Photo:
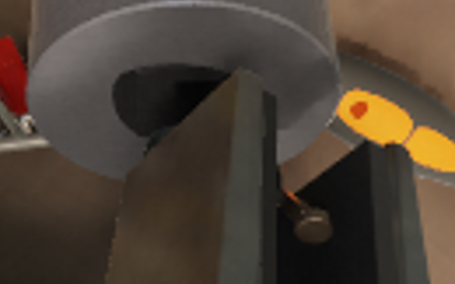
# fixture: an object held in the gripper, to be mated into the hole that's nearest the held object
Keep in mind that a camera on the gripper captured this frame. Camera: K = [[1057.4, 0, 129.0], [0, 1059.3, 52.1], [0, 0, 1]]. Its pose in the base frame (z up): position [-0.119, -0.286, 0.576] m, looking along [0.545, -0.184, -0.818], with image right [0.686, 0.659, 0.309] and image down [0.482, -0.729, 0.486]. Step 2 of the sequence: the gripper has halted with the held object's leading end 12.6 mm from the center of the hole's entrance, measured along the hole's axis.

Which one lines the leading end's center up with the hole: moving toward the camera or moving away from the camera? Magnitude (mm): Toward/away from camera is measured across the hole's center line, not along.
Toward, 0.3 mm
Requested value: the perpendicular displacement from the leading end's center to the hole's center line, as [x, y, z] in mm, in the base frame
[-2.9, -2.8, -1.3]
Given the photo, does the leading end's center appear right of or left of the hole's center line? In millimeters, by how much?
Right, 4.2 mm
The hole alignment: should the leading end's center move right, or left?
Left
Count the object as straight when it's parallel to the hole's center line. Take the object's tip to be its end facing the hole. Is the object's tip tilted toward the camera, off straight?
No.
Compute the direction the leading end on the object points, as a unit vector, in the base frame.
[0.14, 0.39, -0.91]
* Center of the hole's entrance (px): x=183, y=106
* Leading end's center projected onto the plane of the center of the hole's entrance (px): x=208, y=105
